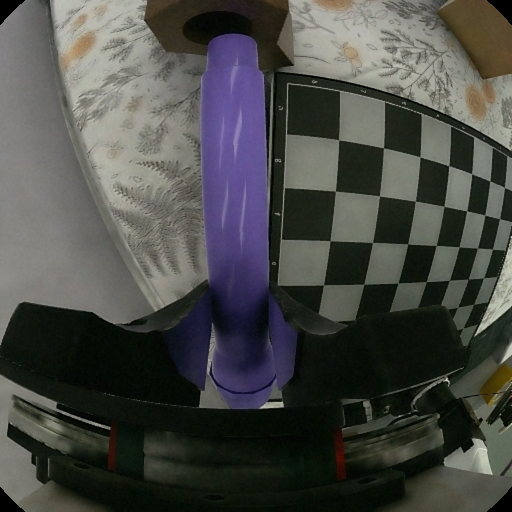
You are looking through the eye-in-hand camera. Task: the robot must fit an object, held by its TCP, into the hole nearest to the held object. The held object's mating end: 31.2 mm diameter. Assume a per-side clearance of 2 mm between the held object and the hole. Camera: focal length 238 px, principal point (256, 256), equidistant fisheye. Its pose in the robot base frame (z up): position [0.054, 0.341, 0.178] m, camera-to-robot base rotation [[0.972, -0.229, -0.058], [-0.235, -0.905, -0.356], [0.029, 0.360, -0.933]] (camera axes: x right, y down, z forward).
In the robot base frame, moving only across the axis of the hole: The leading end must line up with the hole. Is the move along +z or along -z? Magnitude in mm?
+z, 6.9 mm

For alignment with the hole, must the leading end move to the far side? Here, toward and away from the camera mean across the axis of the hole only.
No

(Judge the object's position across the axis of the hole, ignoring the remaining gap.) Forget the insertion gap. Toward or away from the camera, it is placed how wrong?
Too far away from the camera

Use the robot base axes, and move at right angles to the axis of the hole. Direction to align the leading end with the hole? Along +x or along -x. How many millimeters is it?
-x, 6.6 mm

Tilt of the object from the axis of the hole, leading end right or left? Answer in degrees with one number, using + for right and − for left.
0

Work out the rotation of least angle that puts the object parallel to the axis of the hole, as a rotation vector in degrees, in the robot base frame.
[1, 0, 0]

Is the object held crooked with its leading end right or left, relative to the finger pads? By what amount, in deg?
Left, 1°

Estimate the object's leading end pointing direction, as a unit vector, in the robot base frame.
[0.22, 0.98, -0.01]

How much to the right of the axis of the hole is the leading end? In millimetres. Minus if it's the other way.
7.4

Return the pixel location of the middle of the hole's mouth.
(217, 30)

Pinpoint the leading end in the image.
(232, 44)

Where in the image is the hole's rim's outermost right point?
(253, 30)

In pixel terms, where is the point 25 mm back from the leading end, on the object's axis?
(232, 84)

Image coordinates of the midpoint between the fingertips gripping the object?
(239, 278)

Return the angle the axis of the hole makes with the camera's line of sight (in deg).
56°

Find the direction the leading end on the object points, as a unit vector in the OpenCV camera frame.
[-0.02, -0.94, -0.35]

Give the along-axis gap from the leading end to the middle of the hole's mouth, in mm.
5.9 mm

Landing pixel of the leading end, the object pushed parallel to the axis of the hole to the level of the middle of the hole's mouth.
(232, 35)
